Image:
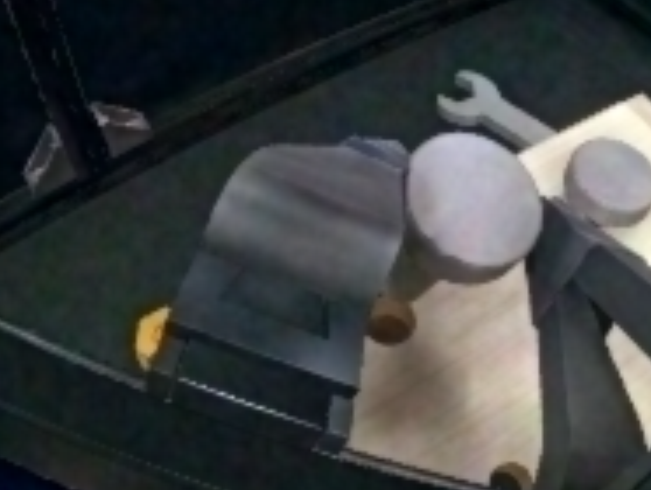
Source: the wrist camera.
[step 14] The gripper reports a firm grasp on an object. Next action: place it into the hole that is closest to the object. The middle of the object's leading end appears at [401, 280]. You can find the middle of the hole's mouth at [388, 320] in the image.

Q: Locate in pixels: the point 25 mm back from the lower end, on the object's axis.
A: [430, 248]
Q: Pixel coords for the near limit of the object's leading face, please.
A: [396, 303]
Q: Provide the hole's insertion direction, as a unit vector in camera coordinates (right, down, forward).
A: [-0.11, 0.58, 0.81]
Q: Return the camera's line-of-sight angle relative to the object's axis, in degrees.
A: 26 deg
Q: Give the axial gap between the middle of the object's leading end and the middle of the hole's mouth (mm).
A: 6.2 mm
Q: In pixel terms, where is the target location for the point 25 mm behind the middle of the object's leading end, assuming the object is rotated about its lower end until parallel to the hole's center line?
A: [411, 232]
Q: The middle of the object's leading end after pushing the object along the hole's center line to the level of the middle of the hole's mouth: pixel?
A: [399, 290]
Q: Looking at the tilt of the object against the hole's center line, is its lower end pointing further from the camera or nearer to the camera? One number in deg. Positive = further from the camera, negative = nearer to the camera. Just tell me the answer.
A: 7
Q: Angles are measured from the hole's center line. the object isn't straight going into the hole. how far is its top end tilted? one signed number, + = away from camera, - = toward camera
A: -7°
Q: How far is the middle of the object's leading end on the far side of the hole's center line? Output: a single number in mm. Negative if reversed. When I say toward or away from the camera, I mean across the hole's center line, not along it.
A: 10.4
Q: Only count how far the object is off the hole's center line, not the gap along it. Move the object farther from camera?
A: No
